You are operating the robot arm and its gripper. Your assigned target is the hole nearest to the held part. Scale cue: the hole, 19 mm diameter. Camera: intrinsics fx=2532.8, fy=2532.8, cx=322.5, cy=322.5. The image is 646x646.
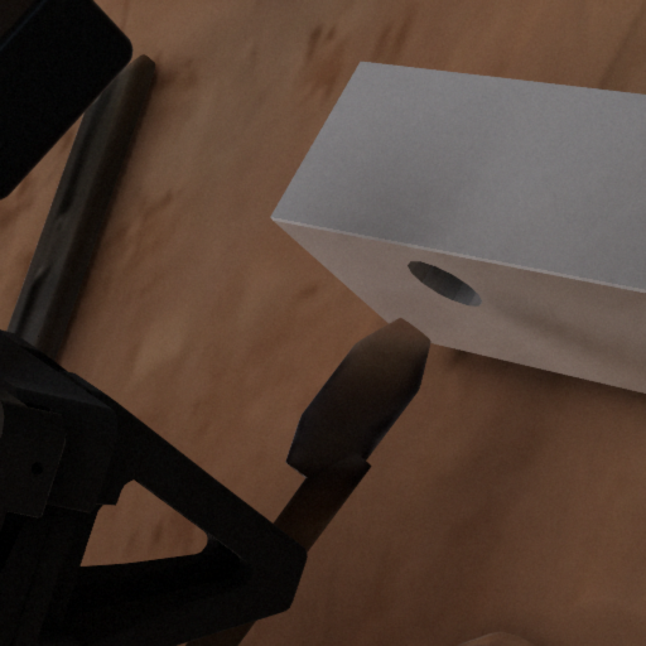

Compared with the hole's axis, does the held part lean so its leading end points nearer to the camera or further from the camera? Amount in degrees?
8° nearer
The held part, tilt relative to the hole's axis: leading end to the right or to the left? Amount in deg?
7° right
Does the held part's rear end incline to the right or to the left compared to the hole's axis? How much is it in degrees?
7° left
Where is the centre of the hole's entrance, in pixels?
(444, 283)
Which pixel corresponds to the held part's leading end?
(415, 329)
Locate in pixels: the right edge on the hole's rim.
(481, 304)
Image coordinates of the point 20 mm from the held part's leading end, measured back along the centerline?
(362, 401)
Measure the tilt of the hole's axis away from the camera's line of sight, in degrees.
74
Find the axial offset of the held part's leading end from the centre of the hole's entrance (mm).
13.0
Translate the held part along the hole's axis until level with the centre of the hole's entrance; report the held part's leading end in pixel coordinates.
(442, 280)
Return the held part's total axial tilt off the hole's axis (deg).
11
